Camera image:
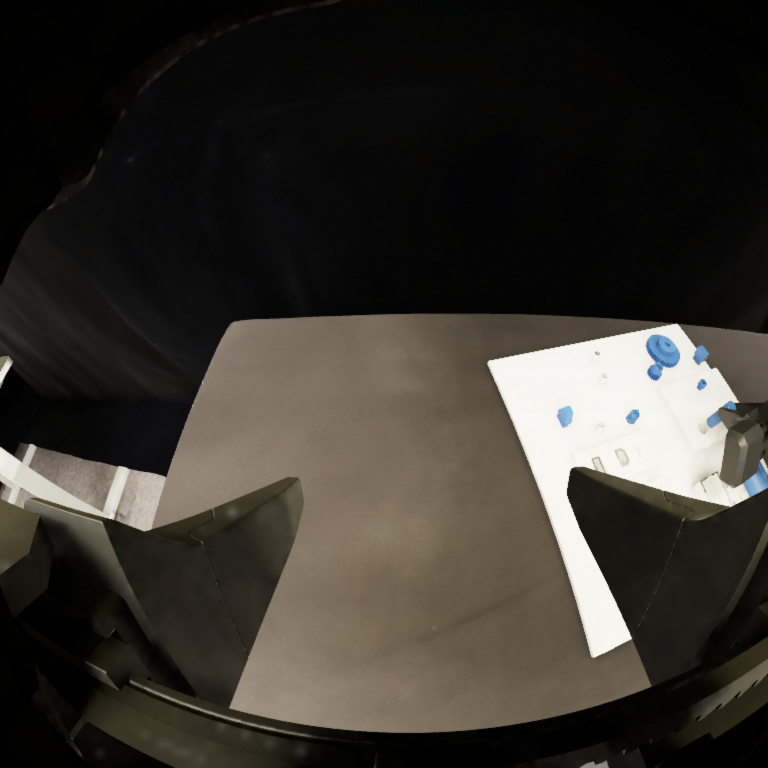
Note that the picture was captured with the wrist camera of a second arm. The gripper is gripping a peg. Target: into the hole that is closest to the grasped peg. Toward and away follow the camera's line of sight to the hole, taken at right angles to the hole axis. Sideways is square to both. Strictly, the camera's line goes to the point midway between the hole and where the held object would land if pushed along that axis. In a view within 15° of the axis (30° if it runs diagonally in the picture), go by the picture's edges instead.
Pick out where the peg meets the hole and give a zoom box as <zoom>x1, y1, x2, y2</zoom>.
<zoom>668, 360, 768, 460</zoom>
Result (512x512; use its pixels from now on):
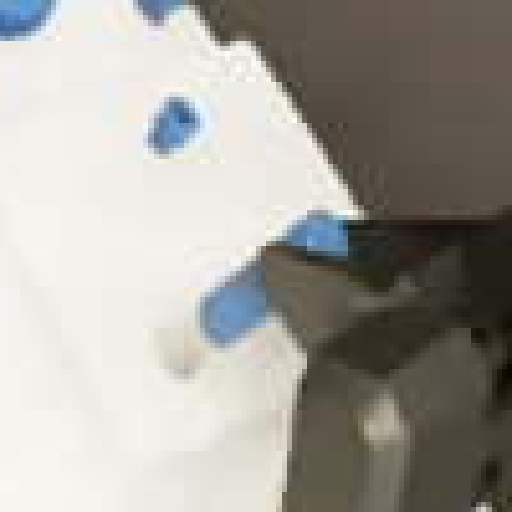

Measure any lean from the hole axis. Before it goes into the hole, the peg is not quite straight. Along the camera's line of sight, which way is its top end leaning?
Toward the camera

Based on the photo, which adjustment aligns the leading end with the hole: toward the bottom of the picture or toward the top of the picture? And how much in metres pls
Up, 0.0023 m

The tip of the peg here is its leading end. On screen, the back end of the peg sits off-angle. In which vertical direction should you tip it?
Up

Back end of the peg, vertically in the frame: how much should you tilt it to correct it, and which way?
7°, up

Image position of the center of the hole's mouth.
(175, 351)

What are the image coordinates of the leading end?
(217, 320)

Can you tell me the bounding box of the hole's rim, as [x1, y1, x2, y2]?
[152, 324, 197, 378]

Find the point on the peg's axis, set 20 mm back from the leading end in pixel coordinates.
(261, 288)

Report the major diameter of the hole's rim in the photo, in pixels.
60 px

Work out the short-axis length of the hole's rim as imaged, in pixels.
38 px

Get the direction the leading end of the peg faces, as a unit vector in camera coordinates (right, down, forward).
[0.14, 0.48, 0.87]

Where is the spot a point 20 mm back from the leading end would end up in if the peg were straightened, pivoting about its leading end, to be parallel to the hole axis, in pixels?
(259, 278)

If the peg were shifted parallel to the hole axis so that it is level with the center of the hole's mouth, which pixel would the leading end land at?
(178, 359)
